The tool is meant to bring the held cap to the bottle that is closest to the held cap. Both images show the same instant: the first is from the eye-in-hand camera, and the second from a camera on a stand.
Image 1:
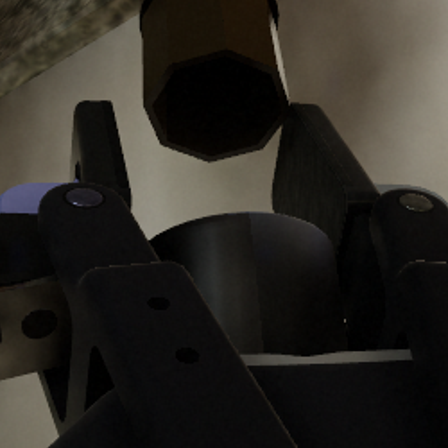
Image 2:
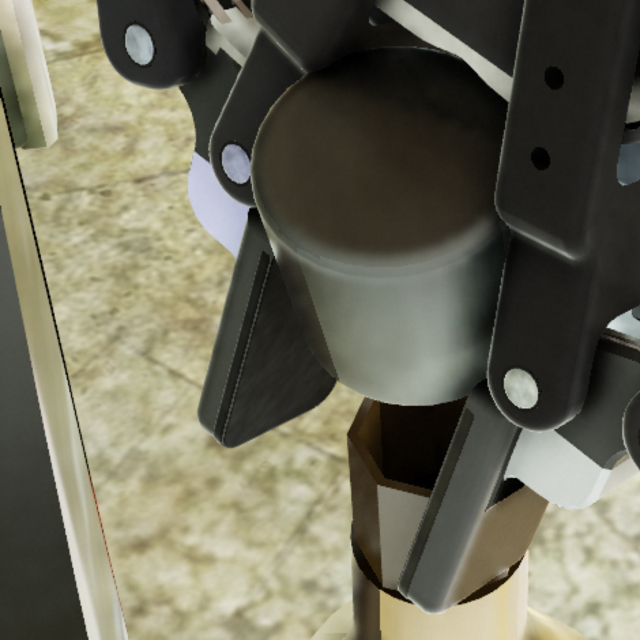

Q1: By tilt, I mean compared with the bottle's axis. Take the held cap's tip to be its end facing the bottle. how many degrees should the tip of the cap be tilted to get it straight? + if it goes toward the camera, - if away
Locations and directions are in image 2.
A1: +11.7°

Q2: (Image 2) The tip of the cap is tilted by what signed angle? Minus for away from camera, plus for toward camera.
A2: -11.7°

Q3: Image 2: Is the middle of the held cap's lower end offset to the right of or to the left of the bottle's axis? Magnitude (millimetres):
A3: left, 1.8 mm

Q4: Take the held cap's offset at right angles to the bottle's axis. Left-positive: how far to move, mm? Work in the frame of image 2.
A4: -1.8 mm

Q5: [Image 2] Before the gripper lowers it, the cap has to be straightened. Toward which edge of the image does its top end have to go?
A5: Right

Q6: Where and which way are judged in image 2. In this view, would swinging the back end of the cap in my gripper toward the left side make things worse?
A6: Yes

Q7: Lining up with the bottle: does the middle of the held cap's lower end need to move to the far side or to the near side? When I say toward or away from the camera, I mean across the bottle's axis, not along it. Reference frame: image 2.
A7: far side

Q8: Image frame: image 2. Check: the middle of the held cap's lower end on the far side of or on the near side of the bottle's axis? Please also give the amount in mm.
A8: near side, 3.2 mm
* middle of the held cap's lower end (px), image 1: (231, 257)
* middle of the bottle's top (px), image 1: (218, 109)
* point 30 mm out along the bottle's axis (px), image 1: (229, 242)
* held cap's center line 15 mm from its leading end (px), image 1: (239, 349)
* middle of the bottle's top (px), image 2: (439, 428)
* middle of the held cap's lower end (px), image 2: (424, 302)
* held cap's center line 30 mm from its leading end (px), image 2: (393, 165)
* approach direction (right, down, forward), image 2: [-0.11, 0.66, 0.74]
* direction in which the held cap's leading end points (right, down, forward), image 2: [-0.03, 0.49, 0.87]
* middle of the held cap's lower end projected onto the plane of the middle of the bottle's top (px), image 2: (426, 447)
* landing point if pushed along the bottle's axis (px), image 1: (220, 125)
